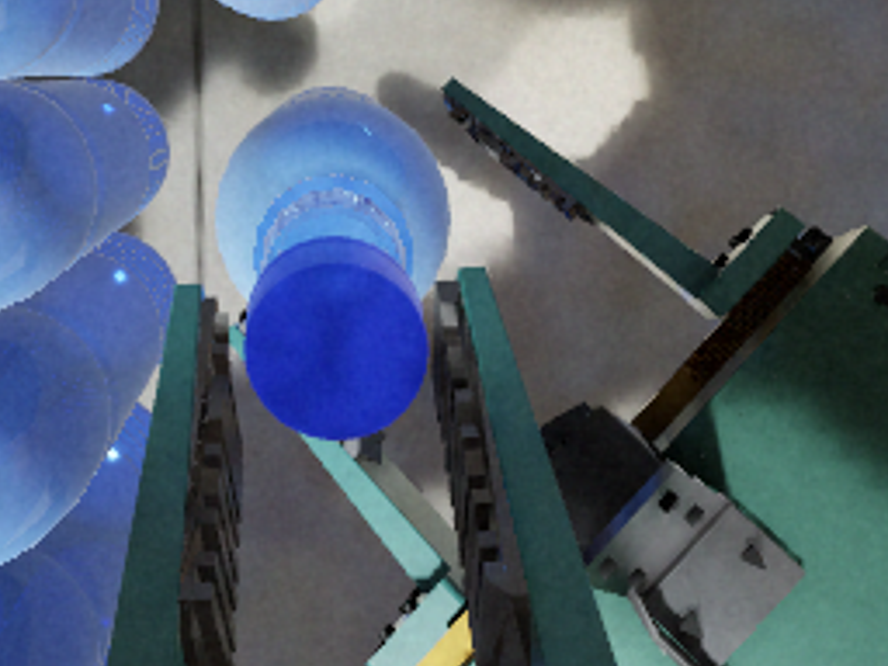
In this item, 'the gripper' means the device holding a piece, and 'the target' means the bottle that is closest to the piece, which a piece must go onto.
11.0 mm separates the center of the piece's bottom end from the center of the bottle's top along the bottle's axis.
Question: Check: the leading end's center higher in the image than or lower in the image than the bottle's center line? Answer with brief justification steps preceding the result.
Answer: Leading end at (334, 320), bottle at (333, 273)
Gap along the axis ≈ 11.0 mm
Pushed straight on, it lands at (333, 303)
Its miss has a component of 30.4 px down in the image
Scale that way ≈ 5.63 px/mm
Offset = 30.4 / 5.63 = 5.4 mm
=> lower

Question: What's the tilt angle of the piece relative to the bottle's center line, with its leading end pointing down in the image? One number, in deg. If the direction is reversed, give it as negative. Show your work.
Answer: Leading end at (334, 320)
10 mm back along its center line: (335, 346)
If it were straight, that would be at (334, 339)
The difference has a component of 7.9 px down in the image
At about 6.47 px/mm, that's 7.9 / 6.47 = 1.2 mm
Its tail end leans asin(1.2 / 10) = 7° that way, so its leading end points up in the image
=> -7

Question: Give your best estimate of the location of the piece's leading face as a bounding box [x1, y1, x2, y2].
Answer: [246, 235, 422, 404]

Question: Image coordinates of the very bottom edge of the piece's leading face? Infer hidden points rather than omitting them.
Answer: (333, 404)

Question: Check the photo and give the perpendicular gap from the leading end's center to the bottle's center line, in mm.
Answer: 5.4 mm
